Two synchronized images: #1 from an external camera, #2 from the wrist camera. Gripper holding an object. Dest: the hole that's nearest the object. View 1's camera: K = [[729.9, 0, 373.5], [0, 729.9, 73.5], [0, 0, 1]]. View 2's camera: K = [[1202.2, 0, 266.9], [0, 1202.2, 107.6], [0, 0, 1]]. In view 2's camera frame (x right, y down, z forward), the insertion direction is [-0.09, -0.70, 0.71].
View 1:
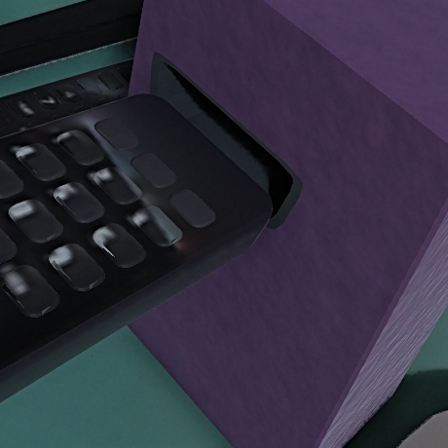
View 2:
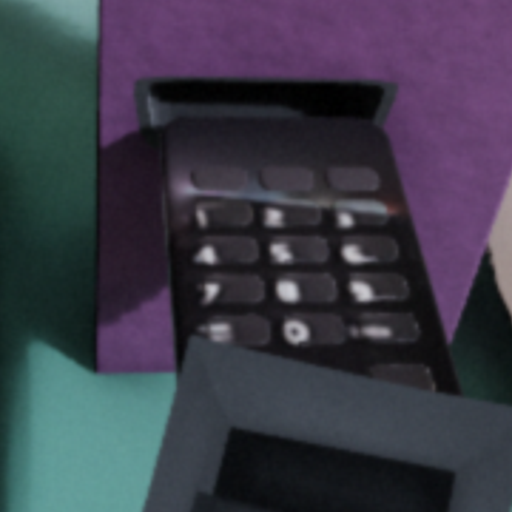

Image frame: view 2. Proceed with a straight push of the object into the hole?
Not yet. Swing the object's tail end 4° away from the viewer, pivoting on its leading end. Move the object 0.6 cm toward the viewer. Then slide it straight in.
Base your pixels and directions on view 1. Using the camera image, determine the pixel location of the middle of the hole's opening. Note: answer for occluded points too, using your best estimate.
[216, 142]
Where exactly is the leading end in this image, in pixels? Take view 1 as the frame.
[208, 167]
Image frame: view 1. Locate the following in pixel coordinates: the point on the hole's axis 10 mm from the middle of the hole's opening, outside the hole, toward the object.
[183, 158]
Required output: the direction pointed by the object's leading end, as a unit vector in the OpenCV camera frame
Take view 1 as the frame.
[0.57, -0.24, 0.79]
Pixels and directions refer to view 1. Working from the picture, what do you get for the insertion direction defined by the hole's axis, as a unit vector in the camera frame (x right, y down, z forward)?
[0.60, -0.28, 0.75]
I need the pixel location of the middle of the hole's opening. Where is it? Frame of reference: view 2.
[264, 115]
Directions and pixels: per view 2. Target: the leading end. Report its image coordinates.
[269, 144]
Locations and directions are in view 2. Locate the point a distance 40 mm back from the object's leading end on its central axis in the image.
[295, 294]
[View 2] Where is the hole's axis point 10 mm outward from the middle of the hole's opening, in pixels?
[268, 151]
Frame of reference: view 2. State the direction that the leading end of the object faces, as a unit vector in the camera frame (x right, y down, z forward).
[-0.12, -0.65, 0.75]
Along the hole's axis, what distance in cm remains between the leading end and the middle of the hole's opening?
0.2 cm
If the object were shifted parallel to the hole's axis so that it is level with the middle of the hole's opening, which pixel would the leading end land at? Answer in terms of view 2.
[268, 135]
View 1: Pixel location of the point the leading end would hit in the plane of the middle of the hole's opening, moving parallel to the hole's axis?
[216, 164]
